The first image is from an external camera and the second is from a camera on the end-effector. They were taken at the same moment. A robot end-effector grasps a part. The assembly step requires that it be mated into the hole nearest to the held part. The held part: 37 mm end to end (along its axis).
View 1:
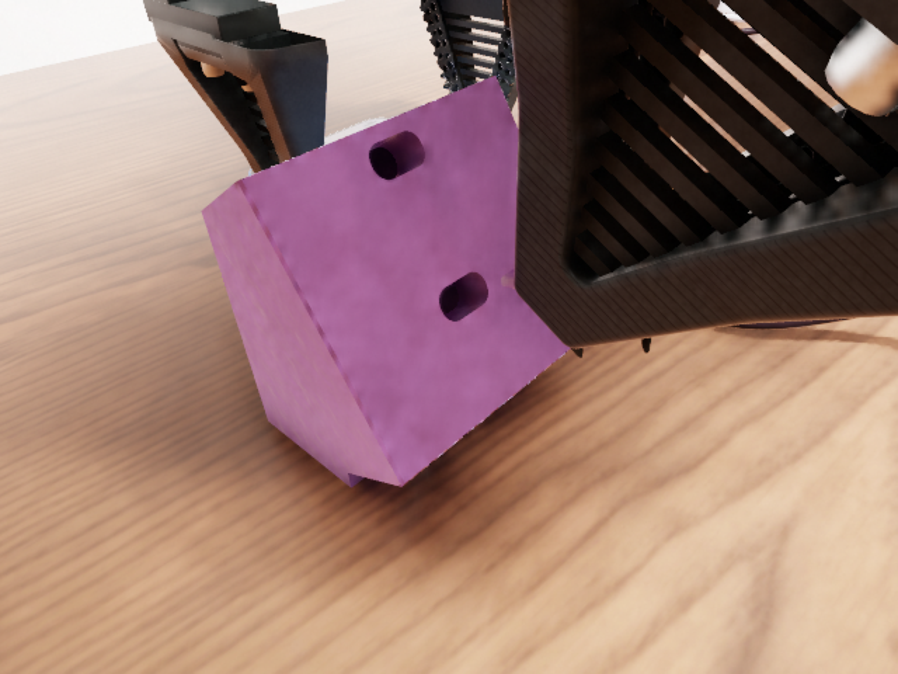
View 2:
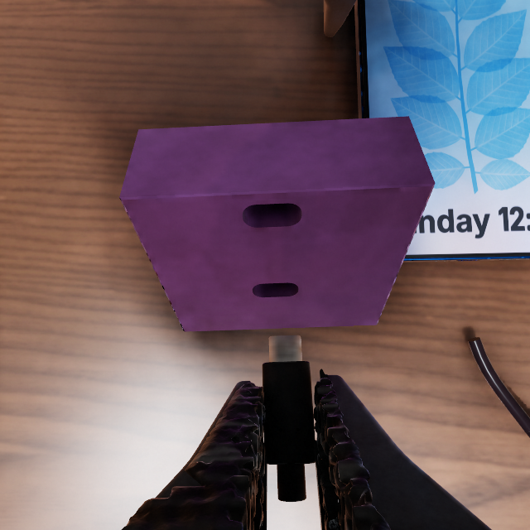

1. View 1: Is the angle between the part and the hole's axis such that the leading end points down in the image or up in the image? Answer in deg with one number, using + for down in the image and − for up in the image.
-14

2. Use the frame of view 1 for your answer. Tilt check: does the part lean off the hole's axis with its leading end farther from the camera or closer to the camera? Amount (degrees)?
closer, 5°

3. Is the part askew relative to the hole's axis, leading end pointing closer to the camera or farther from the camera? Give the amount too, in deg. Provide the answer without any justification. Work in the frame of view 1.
closer, 5°

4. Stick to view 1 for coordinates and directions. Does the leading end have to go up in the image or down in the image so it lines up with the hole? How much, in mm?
down, 2.4 mm

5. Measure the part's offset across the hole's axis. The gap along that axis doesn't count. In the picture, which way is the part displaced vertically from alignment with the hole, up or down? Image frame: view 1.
Up

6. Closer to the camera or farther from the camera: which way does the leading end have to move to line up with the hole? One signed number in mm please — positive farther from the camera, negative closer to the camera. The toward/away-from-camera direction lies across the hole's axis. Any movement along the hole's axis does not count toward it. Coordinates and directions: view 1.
-1.3

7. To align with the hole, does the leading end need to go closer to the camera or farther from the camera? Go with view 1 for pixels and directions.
closer
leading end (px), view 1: (515, 273)
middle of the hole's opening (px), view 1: (464, 296)
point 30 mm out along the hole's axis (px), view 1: (569, 277)
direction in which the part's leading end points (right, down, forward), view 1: [-0.66, -0.17, 0.73]
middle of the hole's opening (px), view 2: (275, 290)
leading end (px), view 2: (284, 336)
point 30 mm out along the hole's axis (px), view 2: (279, 396)
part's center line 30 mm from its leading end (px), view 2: (290, 466)
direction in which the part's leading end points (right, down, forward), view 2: [-0.03, -0.93, 0.36]
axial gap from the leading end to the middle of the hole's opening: 15.2 mm
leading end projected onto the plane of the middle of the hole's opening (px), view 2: (282, 286)
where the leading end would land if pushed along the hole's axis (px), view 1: (467, 283)
